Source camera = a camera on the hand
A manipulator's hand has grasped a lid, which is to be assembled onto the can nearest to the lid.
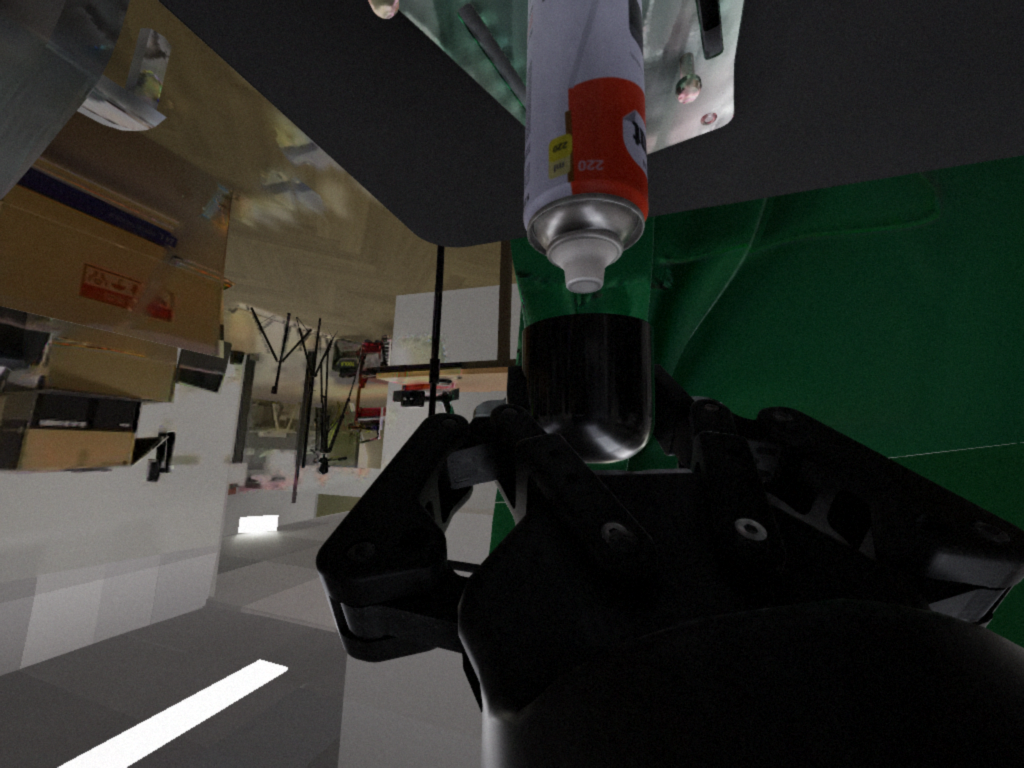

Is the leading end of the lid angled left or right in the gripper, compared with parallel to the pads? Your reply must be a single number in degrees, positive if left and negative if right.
-2

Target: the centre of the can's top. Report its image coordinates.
(584, 287)

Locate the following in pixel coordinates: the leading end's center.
(585, 333)

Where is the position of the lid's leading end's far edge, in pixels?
(585, 349)

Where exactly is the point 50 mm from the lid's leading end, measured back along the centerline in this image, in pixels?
(587, 455)

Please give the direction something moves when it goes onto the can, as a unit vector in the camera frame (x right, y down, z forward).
[0.02, -0.99, 0.16]

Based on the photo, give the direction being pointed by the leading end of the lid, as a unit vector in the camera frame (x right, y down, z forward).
[0.02, -0.99, 0.15]

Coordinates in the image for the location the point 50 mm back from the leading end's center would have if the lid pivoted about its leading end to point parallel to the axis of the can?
(586, 455)

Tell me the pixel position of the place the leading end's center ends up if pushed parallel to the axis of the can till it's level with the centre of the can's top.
(585, 288)

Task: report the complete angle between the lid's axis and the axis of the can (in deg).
0°
